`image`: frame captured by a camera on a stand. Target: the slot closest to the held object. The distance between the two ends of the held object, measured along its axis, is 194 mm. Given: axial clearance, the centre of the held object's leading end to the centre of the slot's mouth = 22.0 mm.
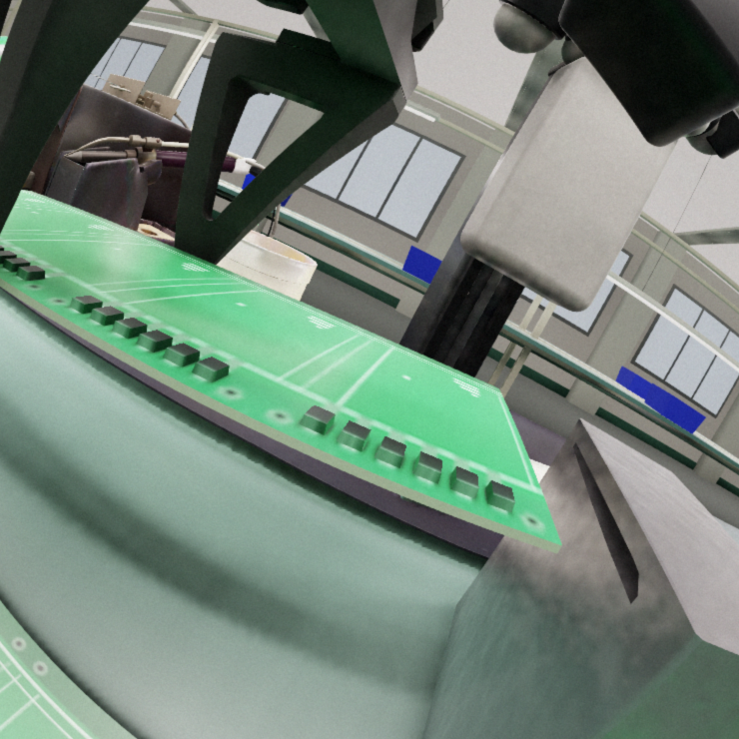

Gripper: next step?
Swing the held object's rear end 6° up in the image and 8° away from the camera, pivoting on its leading end. Move the held object 3 mm down in the image and 7 mm away from the camera. Then guide it straight in.

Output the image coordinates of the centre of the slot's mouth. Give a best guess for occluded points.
(594, 494)

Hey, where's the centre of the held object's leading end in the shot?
(517, 436)

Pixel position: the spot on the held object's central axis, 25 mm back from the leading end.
(399, 385)

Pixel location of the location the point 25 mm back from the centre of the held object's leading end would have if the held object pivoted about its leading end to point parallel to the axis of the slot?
(406, 373)

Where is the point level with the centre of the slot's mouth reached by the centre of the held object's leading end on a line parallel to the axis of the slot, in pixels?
(609, 488)
